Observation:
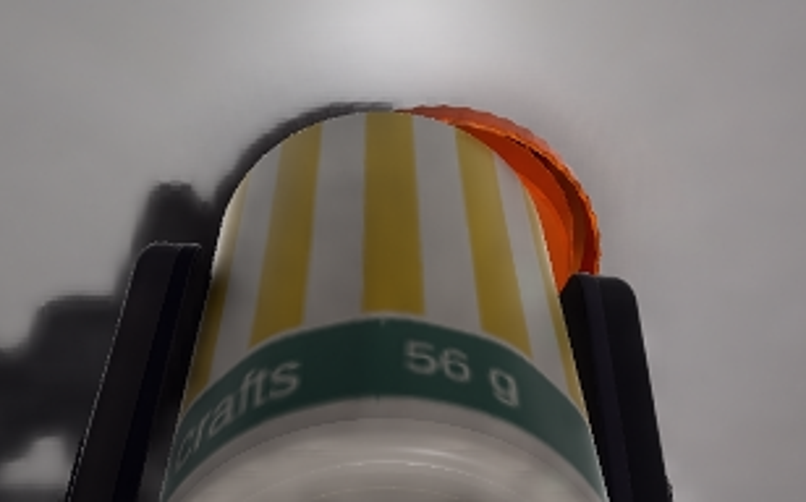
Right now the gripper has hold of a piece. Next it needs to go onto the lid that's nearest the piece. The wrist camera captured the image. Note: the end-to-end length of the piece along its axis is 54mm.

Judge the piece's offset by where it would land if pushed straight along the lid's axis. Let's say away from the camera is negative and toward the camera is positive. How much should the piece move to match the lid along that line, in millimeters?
-7.7 mm
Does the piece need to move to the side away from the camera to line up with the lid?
Yes
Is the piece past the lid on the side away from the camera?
No
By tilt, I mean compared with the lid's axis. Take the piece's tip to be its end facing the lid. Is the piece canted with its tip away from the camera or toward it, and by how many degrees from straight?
Tip away from the camera, 7°
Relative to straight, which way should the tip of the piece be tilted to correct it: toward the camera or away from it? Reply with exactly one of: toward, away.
toward
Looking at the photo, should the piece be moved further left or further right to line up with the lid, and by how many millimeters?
Further right, 7.8 mm
